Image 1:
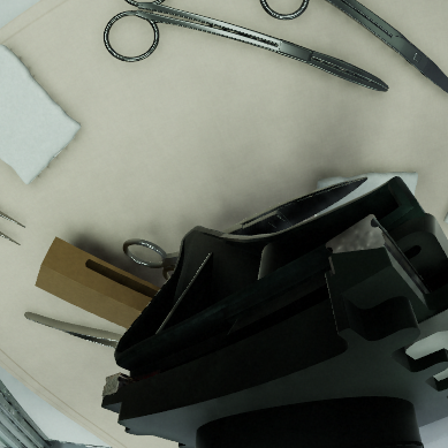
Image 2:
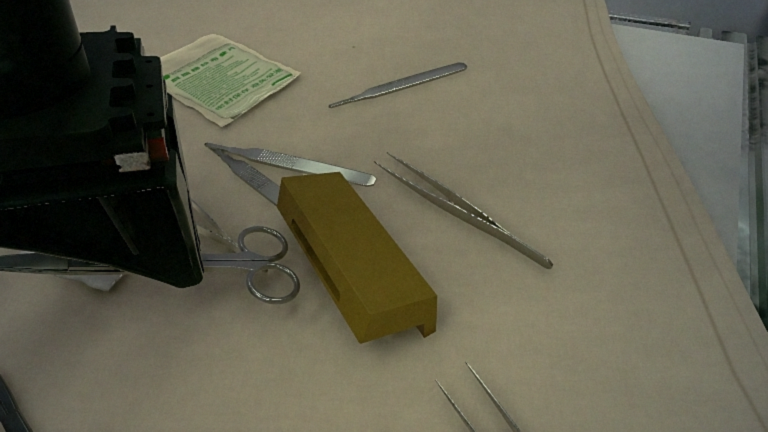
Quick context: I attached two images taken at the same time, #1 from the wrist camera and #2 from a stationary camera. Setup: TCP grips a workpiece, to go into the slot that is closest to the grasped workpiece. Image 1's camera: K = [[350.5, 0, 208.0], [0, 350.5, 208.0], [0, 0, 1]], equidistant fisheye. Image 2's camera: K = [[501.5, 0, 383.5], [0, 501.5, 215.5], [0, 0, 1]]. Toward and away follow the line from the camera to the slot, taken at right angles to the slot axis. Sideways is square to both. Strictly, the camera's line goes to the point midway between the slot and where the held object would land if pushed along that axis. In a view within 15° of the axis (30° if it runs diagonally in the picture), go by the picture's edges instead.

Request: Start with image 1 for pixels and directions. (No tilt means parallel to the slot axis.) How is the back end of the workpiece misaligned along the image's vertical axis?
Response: Tilted down
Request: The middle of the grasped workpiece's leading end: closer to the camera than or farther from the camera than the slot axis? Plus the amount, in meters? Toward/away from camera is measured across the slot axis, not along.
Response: farther, 0.0143 m
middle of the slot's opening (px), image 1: [130, 283]
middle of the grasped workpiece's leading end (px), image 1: [153, 271]
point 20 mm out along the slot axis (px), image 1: [142, 271]
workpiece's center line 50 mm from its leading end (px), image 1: [205, 249]
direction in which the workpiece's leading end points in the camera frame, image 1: [-0.64, 0.35, 0.68]
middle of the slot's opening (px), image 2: [314, 257]
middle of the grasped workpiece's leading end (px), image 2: [293, 262]
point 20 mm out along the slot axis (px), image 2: [277, 264]
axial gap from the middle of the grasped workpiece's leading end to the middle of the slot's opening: 0.0057 m
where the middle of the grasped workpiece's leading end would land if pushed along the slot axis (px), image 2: [303, 260]
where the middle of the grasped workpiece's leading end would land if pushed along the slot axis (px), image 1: [149, 274]
